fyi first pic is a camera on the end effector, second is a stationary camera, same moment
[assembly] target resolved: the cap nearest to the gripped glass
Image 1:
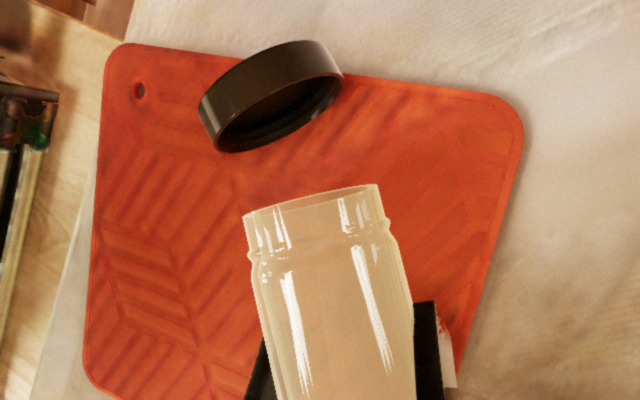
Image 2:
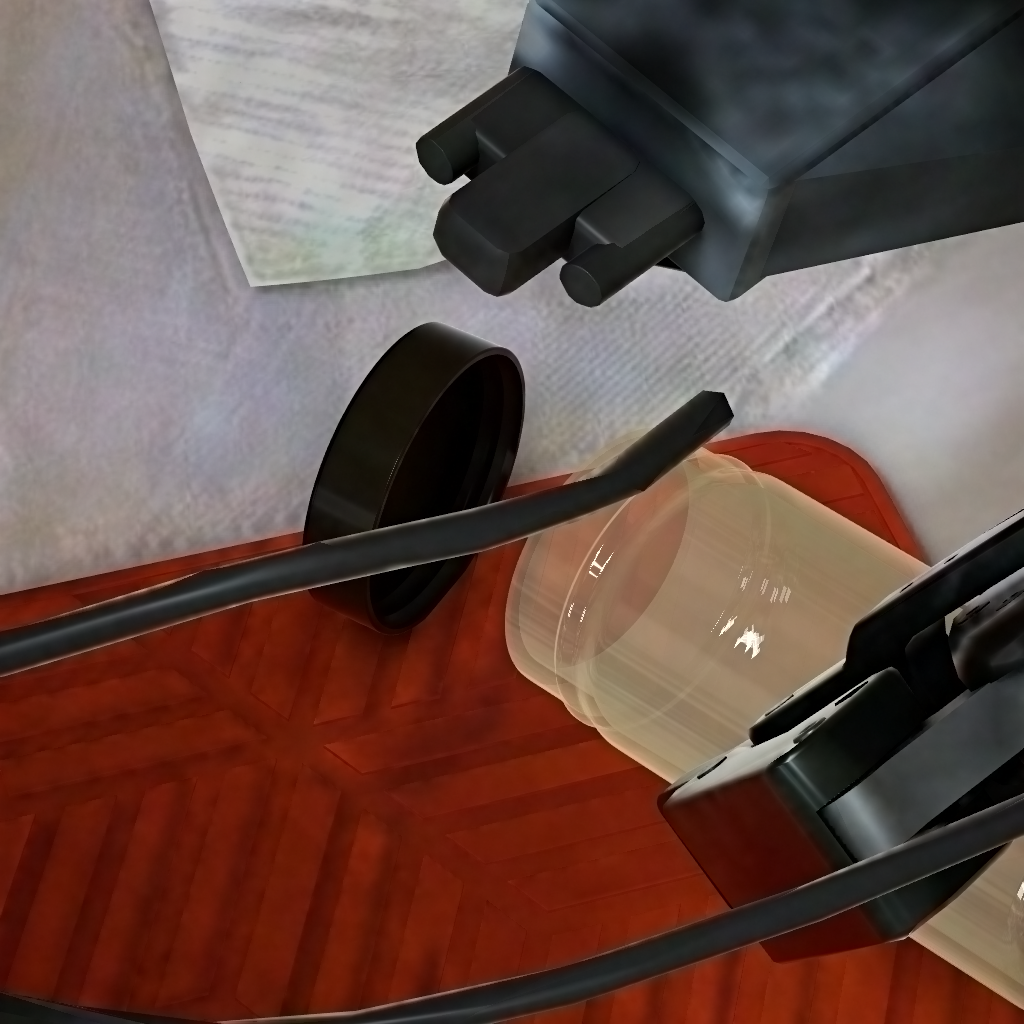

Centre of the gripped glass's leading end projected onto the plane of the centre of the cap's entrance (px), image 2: (437, 483)
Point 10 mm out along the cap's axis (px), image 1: (294, 143)
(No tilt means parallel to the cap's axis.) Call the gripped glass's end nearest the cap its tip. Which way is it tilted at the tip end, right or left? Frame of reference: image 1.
right
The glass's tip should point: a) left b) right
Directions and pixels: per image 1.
a
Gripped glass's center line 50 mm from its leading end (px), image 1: (346, 354)
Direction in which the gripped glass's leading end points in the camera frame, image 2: [-0.72, -0.44, 0.54]
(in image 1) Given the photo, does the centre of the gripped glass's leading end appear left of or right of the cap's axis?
Left
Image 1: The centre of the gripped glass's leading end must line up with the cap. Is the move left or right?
Right
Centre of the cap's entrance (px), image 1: (281, 117)
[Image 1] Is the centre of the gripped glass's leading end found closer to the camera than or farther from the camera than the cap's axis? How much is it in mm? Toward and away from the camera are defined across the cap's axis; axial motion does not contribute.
Closer, 3 mm
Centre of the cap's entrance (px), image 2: (447, 492)
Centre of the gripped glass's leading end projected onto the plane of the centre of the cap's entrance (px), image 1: (267, 121)
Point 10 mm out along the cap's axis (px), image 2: (501, 516)
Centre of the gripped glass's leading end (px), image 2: (604, 556)
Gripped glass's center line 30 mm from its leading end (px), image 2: (750, 645)
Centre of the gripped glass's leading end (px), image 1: (310, 201)
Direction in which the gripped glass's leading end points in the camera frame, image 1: [-0.23, -0.97, 0.07]
